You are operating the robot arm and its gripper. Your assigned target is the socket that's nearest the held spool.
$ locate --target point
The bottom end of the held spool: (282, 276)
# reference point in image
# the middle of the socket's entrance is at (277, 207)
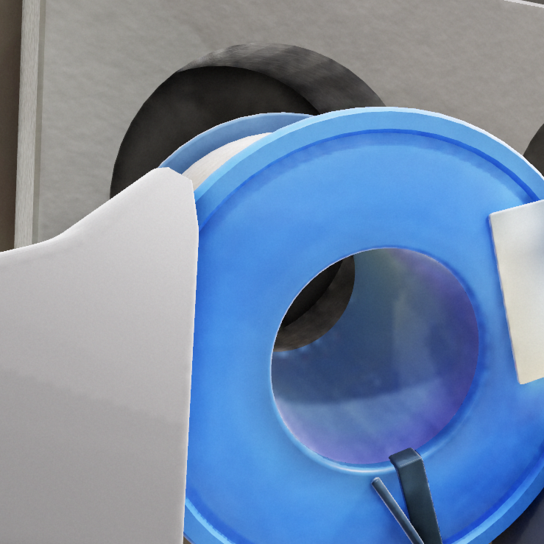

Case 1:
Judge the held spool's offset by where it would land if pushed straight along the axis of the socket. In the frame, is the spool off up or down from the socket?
down
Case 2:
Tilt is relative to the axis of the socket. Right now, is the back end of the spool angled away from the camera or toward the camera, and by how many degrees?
Toward the camera, 6 degrees
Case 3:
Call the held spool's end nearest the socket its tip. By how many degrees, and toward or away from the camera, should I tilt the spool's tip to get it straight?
6 degrees, toward the camera.
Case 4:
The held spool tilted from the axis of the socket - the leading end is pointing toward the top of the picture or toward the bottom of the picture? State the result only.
Up
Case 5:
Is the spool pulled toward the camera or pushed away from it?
pulled
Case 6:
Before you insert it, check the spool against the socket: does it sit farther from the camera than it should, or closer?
Closer
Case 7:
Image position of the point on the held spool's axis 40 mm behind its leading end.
(379, 358)
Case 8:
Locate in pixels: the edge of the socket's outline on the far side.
(417, 228)
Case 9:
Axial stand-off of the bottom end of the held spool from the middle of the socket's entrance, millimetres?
12 mm
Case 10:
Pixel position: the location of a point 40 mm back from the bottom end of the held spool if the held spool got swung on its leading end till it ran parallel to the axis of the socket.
(427, 311)
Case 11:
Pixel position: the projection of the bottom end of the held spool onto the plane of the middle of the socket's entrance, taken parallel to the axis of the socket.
(254, 270)
